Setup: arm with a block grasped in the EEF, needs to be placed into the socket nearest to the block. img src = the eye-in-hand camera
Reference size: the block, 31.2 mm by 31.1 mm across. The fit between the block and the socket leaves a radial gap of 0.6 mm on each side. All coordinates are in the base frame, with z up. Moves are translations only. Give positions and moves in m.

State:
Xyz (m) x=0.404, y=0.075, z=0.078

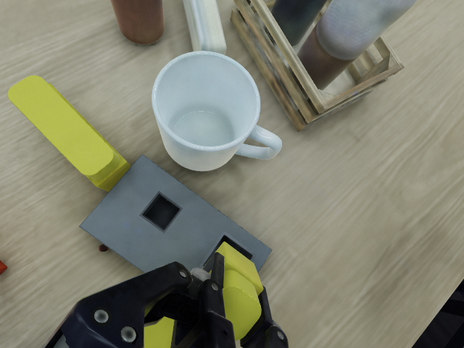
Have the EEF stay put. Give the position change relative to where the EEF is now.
x=0.000, y=0.000, z=0.000
